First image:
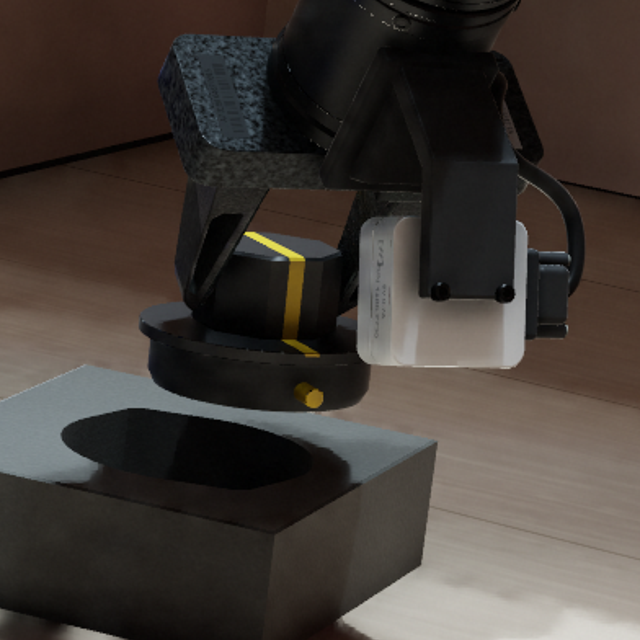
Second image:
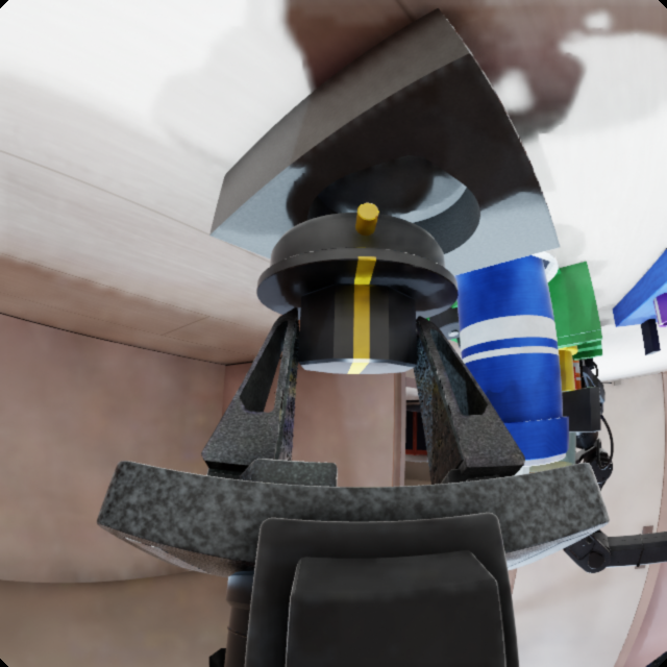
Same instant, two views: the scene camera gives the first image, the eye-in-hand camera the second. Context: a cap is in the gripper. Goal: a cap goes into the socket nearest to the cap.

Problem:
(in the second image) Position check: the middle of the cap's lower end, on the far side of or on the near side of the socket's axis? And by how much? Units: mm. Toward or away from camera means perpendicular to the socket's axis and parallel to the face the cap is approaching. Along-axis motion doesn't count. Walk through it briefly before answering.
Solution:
The second image: leading end at [357, 256], socket at [394, 225]
The first image: leading end at [257, 388], socket at [187, 447]
Let g be the gap along the axis, d the offset away from the second image's camera, and s the offset to the right in the second image
s ≈ -16.8 mm
In the second image it looks 11.9 mm out along the axis: 0.83 g + 0.56 d + 0.04 s = 11.9
In the first image it looks 19.6 mm across the axis (right is positive): -0.52 d - 0.85 s = 19.6
Solving: g = 22.0 mm, d = -10.2 mm
Answer: Near side, 10.2 mm
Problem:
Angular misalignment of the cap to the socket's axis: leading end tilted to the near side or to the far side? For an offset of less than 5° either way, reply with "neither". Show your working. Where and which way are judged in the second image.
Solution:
If it were straight, the cap would be seen about 61° from end-on
It's seen about 64° from end-on
Its tail end leans 64 - 61 = 3° to the far side, so its leading end points to the near side
Answer: neither
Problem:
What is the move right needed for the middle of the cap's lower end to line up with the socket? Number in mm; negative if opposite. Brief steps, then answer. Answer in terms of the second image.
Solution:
Leading end at [357, 256], socket at [394, 225]
Gap along the axis ≈ 21.8 mm
Pushed straight in, it lands at [357, 213]
Its miss has a component of 37.0 px left
Scale that way ≈ 2.2 px/mm
Offset = 37.0 / 2.2 = 16.8 mm
Answer: 16.8
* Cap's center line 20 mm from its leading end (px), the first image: [263, 326]
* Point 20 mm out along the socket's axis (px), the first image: [194, 386]
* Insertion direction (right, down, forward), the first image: [-0.11, 0.95, 0.29]
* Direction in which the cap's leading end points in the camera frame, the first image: [-0.09, 0.96, 0.25]
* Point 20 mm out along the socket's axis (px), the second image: [397, 262]
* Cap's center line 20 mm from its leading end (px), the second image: [357, 302]
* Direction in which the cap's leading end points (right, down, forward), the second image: [0.03, -0.98, 0.21]
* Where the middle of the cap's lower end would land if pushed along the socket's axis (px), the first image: [249, 454]
